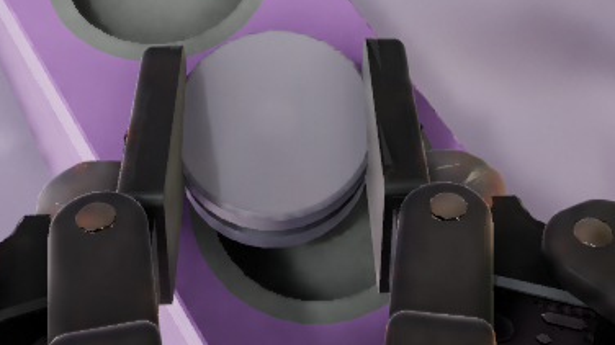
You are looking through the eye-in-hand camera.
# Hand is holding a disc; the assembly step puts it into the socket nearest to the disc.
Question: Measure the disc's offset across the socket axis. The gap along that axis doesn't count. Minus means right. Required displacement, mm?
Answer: -7.9 mm
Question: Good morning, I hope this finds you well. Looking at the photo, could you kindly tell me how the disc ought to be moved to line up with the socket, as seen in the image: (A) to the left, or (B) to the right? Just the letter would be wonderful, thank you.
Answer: B
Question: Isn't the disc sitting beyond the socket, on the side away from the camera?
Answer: Yes
